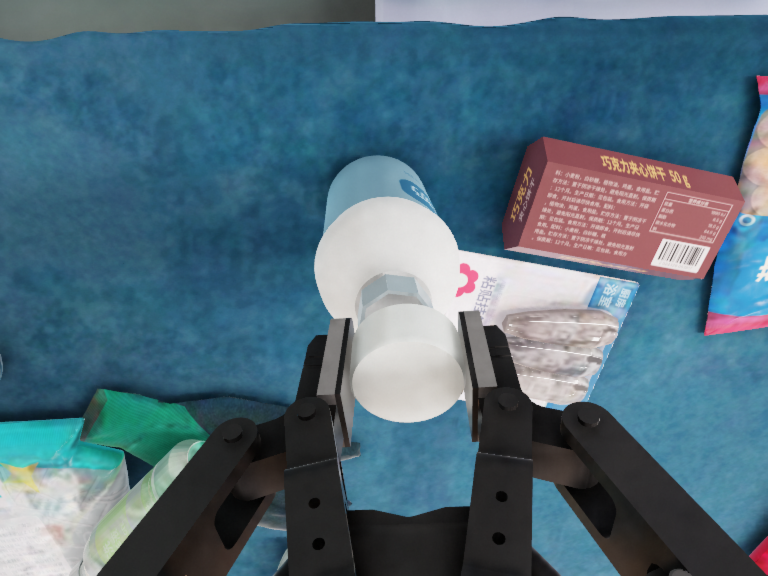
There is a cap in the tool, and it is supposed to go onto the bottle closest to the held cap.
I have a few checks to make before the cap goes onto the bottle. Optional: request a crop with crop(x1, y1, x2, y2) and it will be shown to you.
crop(310, 220, 560, 470)
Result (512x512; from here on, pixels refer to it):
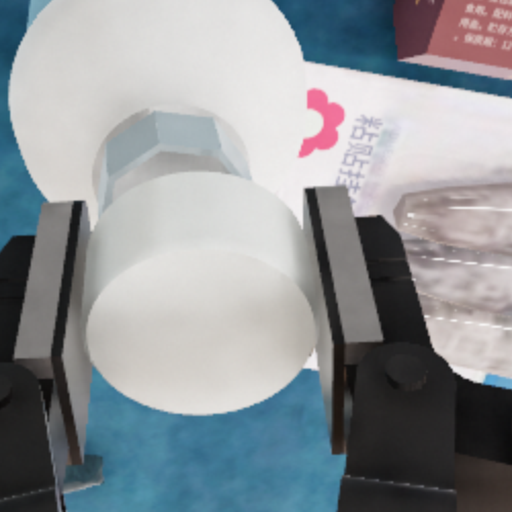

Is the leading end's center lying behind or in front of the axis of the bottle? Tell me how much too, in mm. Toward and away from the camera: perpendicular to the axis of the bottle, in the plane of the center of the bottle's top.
7 mm in front

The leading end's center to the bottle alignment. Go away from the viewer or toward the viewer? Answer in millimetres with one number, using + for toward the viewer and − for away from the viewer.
-7

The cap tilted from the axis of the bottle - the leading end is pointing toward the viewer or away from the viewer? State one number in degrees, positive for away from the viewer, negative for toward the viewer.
-6.0

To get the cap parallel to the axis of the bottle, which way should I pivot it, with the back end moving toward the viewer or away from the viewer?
toward

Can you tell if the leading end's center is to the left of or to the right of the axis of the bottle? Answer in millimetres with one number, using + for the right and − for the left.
2

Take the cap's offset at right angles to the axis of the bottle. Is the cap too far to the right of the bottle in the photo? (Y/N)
Y

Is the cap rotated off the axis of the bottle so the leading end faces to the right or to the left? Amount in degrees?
4.8° right

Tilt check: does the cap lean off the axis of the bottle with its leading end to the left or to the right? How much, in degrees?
4.8° right

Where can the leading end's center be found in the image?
(197, 260)

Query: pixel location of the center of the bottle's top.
(177, 213)

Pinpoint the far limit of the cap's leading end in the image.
(211, 340)

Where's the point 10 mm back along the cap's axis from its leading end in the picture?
(199, 303)

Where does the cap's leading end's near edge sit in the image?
(181, 172)

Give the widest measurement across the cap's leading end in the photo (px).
221

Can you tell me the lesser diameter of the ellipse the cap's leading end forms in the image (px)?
169

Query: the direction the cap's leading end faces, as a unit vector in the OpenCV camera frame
[0.00, -0.56, 0.83]

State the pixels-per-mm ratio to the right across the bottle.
5.3

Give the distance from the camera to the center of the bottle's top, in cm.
20.1 cm

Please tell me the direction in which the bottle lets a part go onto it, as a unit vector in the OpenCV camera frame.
[-0.06, -0.46, 0.89]

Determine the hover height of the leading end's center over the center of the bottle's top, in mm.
27

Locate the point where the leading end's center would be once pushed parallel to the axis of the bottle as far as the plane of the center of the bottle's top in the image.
(182, 178)

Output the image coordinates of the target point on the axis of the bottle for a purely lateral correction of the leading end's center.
(191, 299)
